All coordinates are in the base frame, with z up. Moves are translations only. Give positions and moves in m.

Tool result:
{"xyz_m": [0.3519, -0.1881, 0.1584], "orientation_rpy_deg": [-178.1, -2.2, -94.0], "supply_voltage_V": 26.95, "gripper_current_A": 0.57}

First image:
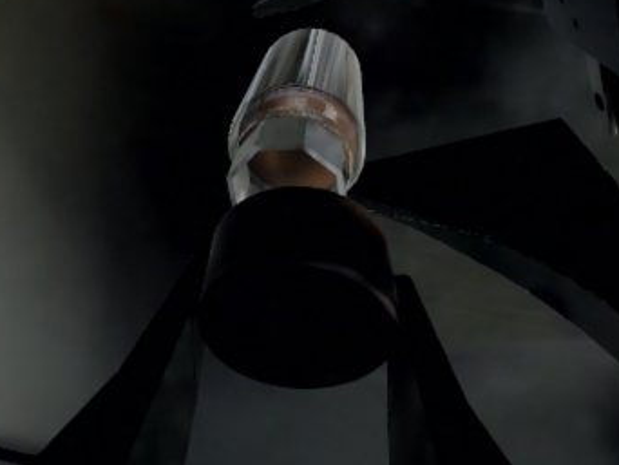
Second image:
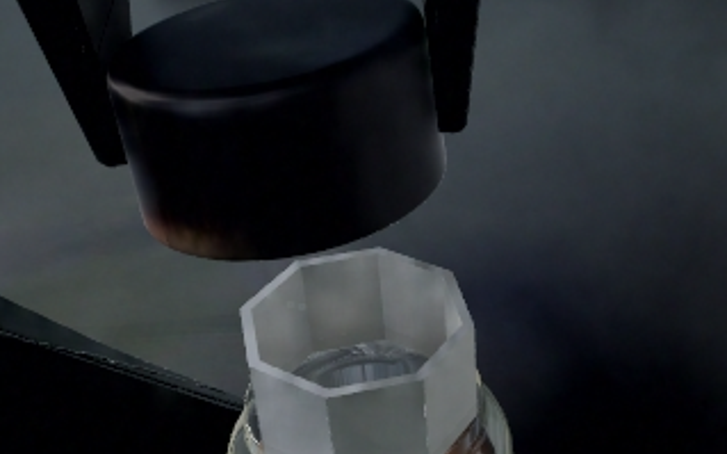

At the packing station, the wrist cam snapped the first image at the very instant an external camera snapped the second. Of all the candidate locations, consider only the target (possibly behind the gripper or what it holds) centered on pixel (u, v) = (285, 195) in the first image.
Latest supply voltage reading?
26.95 V
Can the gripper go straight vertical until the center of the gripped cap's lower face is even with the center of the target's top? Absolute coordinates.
[0.3519, -0.1881, 0.1373]
